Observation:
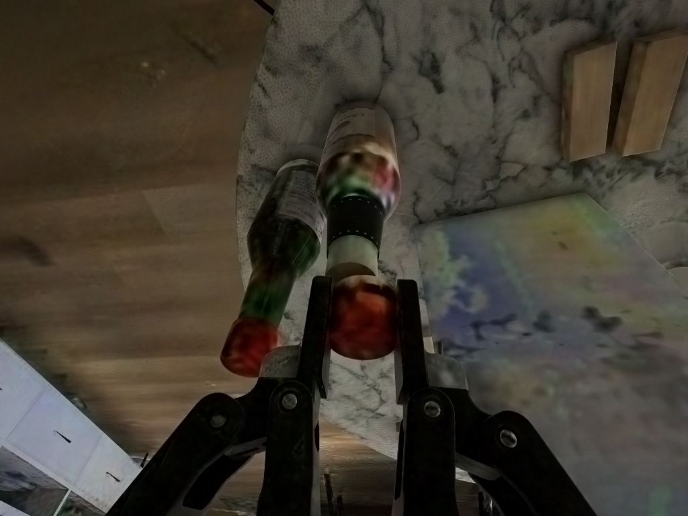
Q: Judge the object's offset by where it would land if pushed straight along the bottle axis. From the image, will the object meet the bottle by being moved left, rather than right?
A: Yes

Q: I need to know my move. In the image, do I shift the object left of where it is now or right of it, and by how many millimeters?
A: Left of it, 5 mm

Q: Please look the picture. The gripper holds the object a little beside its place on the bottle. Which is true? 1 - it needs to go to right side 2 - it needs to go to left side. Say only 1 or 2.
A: 2

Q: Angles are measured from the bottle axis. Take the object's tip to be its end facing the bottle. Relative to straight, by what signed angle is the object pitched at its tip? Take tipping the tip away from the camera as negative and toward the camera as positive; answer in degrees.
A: +6°

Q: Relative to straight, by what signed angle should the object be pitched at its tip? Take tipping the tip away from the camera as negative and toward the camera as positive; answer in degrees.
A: -6°
